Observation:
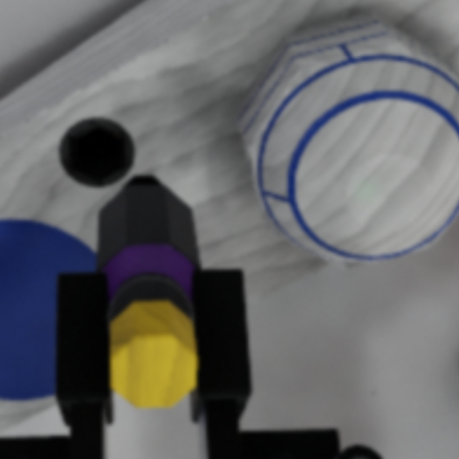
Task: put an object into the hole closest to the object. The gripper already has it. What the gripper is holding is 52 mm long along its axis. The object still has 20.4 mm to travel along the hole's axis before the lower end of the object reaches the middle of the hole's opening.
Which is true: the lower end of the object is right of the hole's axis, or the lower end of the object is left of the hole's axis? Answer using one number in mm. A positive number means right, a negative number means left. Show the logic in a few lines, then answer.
Leading end at (143, 189), hole at (97, 152)
Gap along the axis ≈ 20.4 mm
Pushed straight in, it lands at (140, 142)
Its miss has a component of 43.4 px right
Scale that way ≈ 5.43 px/mm
Offset = 43.4 / 5.43 = 8.0 mm
=> +8.0
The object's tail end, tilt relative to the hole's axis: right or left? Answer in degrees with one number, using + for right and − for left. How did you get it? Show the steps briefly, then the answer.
Leading end at (143, 189)
50 mm back along its center line: (153, 365)
If it were straight, that would be at (155, 371)
The difference has a component of 2.4 px left
At about 8.55 px/mm, that's 2.4 / 8.55 = 0.3 mm
Its tail end leans asin(0.3 / 50) = 0° that way
=> 0
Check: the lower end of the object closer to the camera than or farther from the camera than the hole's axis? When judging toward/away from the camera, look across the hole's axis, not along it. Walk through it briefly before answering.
Leading end at (143, 189), hole at (97, 152)
Gap along the axis ≈ 20.4 mm
Pushed straight in, it lands at (140, 142)
Its miss has a component of 9.9 px closer to the camera
Scale that way ≈ 5.01 px/mm
Offset = 9.9 / 5.01 = 2.0 mm
=> closer
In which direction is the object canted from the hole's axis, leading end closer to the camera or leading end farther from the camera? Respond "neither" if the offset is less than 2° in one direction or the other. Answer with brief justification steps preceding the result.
If it were straight, the object would be seen about 25° from end-on
It's seen about 24° from end-on
Its tail end leans 25 - 24 = 1° closer to the camera, so its leading end points farther from the camera
=> neither
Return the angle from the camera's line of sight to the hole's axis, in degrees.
23°
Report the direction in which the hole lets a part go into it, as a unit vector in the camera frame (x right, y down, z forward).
[-0.03, -0.40, 0.92]
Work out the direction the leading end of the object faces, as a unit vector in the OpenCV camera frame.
[-0.02, -0.38, 0.92]
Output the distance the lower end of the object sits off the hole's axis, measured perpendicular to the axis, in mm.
8.2 mm
